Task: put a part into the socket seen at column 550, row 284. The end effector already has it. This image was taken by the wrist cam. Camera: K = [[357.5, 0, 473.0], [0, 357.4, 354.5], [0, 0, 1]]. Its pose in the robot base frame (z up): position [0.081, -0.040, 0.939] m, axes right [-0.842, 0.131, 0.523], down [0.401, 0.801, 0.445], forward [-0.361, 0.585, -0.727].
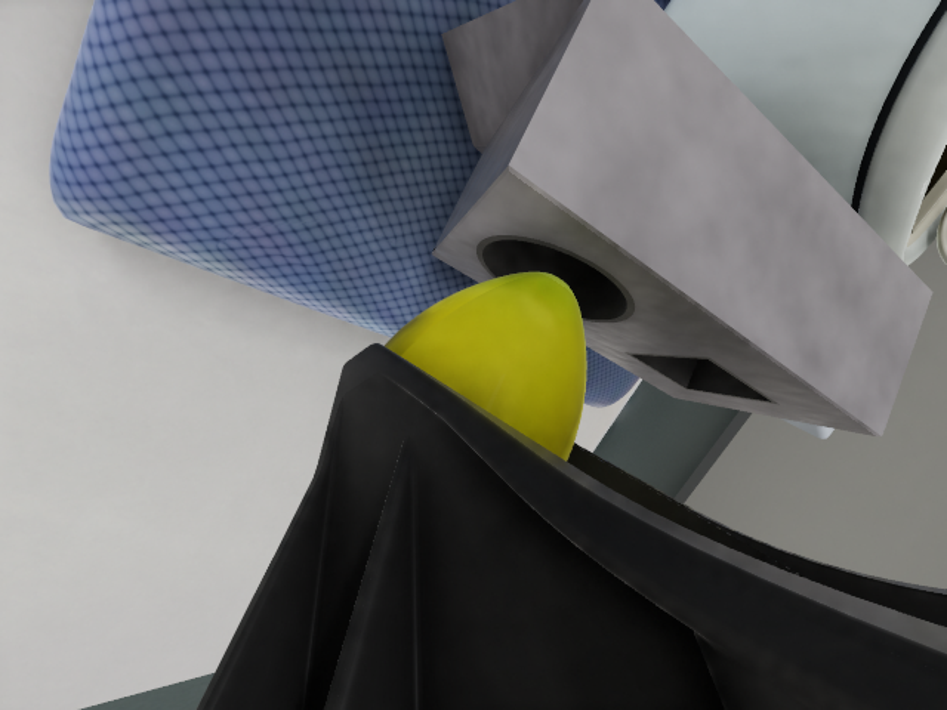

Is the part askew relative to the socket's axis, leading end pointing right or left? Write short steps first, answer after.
Leading end at (559, 279)
30 mm back along its center line: (492, 375)
If it were straight, that would be at (510, 385)
The difference has a component of 21.3 px left
At about 3.94 px/mm, that's 21.3 / 3.94 = 5.4 mm
Its back end leans asin(5.4 / 30) = 10° that way, so its leading end points right
Answer: Right
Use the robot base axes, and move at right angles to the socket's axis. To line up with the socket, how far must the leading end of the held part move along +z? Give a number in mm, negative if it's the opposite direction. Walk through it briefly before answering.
Move right ≈ -1.8 mm, along [-0.55, 0.38, 0.74]
Move to the far side ≈ 33.1 mm, along [-0.36, 0.70, -0.62]
z: -1.8 × 0.74 + 33.1 × -0.62 = -21.9 mm
Answer: -21.9
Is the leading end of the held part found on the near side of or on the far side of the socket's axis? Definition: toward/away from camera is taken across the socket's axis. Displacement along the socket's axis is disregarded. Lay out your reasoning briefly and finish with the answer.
Leading end at (559, 279), socket at (550, 284)
Gap along the axis ≈ 10.3 mm
Pushed straight in, it lands at (575, 245)
Its miss has a component of 45.2 px to the near side
Scale that way ≈ 1.37 px/mm
Offset = 45.2 / 1.37 = 33.0 mm
Answer: Near side
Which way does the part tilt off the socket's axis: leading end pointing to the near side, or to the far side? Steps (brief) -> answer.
If it were straight, the part would be seen about 68° from end-on
It's seen about 77° from end-on
Its back end leans 77 - 68 = 9° to the far side, so its leading end points to the near side
Answer: Near side
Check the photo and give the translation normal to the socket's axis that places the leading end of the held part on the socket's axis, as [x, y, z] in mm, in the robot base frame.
[-10.8, 22.3, -22.0]
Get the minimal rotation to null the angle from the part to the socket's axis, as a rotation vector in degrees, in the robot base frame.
[8, -10, 0]
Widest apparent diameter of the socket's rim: 155 px
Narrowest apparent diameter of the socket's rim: 57 px
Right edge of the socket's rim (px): (622, 315)
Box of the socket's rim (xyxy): [482, 240, 627, 319]
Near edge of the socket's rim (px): (564, 253)
